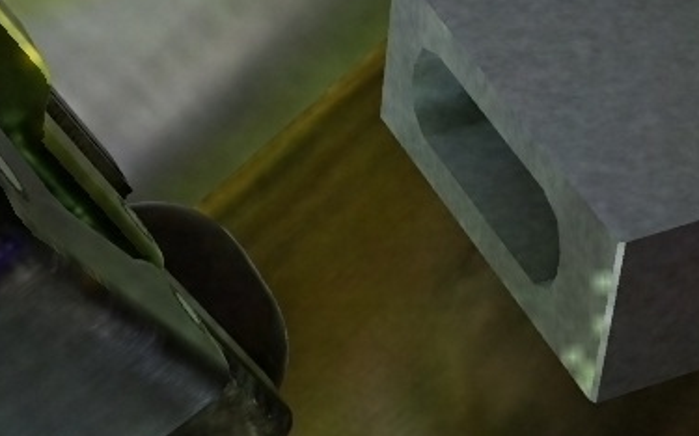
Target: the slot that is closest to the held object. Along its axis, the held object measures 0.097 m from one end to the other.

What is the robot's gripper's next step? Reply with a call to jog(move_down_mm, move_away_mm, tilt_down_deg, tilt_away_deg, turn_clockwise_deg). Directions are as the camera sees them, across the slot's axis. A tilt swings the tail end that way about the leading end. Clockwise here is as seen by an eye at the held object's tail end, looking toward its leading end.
jog(-6.1, -3.1, -8, -8, 0)
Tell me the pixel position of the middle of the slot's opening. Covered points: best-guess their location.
[482, 165]
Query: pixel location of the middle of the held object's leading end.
[260, 280]
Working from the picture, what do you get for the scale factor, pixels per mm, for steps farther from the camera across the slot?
3.3
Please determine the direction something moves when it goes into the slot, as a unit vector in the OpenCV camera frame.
[0.90, -0.24, 0.37]
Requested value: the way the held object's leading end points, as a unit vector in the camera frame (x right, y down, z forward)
[0.89, -0.39, 0.24]
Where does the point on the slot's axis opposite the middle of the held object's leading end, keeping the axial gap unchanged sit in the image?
[255, 229]
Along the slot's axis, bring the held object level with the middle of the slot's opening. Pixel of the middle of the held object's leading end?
[486, 215]
